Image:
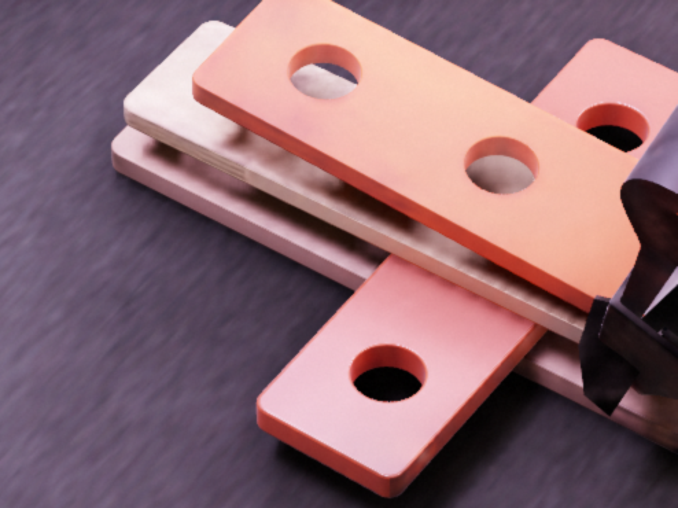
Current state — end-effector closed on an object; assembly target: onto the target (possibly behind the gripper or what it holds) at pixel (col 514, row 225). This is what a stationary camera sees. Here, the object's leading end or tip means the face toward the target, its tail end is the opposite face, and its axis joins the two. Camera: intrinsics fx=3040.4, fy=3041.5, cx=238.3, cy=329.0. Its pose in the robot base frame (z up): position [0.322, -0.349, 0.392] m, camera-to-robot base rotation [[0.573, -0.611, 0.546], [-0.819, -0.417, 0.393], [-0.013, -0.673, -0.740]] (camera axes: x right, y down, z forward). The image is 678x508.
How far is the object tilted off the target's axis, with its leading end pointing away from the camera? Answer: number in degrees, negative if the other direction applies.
5.4
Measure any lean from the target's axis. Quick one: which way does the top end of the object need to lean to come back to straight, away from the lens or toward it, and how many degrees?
Away from the lens, 5.4°
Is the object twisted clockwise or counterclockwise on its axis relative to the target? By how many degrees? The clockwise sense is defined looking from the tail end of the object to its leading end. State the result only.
Counterclockwise, 0.2 deg
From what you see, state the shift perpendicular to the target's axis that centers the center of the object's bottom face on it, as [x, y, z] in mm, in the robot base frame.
[-0.2, -3.7, 0.0]
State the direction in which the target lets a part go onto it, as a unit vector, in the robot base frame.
[0.00, 0.00, -1.00]
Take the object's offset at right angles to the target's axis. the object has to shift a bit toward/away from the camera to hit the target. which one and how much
toward, 2.0 mm
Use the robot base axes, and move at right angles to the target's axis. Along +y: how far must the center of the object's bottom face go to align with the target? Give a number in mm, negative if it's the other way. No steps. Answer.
-3.7
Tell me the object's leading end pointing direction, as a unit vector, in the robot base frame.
[0.06, 0.08, -0.99]
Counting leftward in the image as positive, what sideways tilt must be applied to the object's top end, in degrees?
2.3°
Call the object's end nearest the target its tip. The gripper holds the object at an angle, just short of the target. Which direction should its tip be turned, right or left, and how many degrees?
Right, 2.3 degrees
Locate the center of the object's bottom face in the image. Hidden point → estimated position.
(499, 186)
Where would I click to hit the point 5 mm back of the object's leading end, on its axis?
(501, 167)
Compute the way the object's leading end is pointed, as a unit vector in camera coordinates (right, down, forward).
[-0.02, 0.60, 0.80]
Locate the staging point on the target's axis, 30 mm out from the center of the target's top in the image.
(524, 97)
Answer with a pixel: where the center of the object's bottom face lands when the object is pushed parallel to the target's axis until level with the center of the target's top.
(497, 215)
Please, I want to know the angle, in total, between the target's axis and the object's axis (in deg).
5.9 deg
